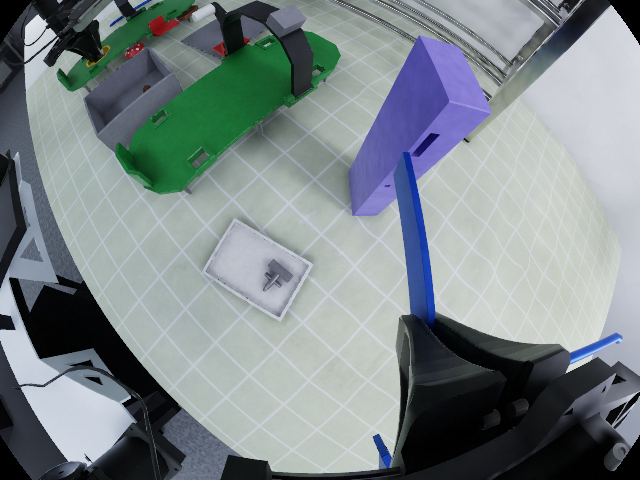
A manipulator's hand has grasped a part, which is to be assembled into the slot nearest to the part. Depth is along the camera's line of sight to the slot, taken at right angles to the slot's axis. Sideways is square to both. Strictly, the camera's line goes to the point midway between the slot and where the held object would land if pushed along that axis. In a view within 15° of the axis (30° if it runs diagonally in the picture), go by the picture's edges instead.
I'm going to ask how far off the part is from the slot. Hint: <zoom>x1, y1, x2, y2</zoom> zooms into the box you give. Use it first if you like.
<zoom>330, 40, 580, 290</zoom>
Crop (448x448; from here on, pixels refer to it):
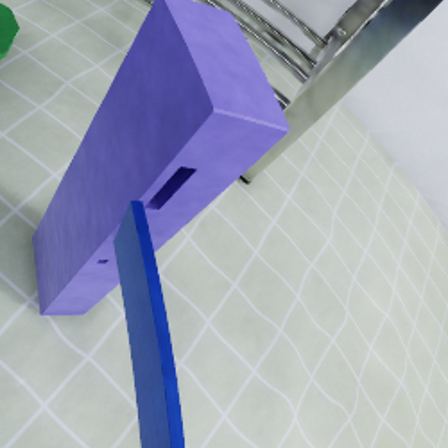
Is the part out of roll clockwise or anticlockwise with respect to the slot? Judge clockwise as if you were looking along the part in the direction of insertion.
anticlockwise
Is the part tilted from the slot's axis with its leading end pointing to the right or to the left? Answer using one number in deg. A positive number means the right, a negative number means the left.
-1.3
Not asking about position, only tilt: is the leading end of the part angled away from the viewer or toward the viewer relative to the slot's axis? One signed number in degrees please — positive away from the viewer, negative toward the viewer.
7.4
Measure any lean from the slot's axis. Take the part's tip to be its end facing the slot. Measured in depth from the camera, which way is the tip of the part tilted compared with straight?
Away from the camera
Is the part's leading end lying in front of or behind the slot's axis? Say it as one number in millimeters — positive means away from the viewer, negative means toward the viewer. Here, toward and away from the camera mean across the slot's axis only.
4
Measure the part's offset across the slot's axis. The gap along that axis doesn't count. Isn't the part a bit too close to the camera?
No
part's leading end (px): (126, 222)
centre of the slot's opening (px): (169, 189)
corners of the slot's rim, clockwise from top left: (180, 166), (197, 169), (159, 209), (143, 208)
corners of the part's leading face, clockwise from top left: (130, 199), (142, 200), (123, 242), (112, 241)
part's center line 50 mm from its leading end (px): (152, 372)
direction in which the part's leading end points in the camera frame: [-0.03, -0.95, 0.31]
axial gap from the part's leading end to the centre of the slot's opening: 7 mm
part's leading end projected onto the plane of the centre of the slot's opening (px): (123, 204)
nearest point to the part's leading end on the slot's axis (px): (173, 208)
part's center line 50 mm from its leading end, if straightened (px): (150, 377)
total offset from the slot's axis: 16 mm
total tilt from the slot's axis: 7.5°
